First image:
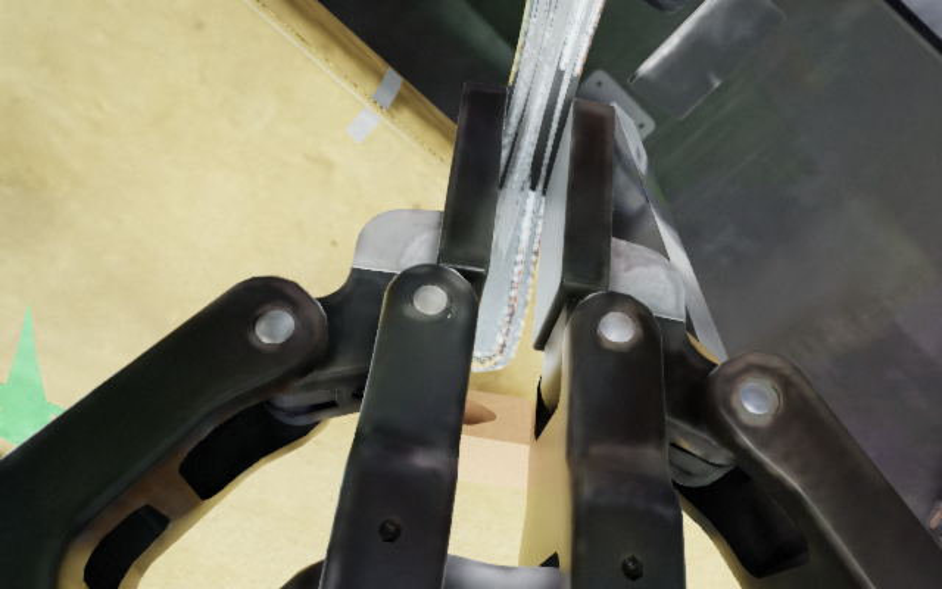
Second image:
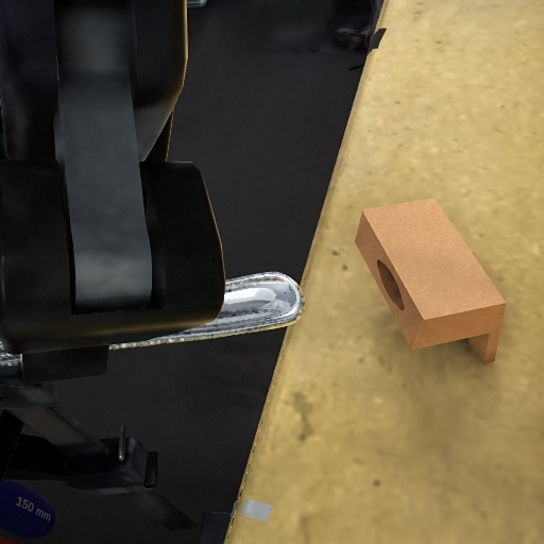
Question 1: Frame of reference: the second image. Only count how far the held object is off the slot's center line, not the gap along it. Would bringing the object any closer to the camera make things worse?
Yes
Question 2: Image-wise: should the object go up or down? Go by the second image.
Down
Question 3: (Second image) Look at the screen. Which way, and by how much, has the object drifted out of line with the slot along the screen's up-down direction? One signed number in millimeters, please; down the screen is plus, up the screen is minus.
-2.4 mm
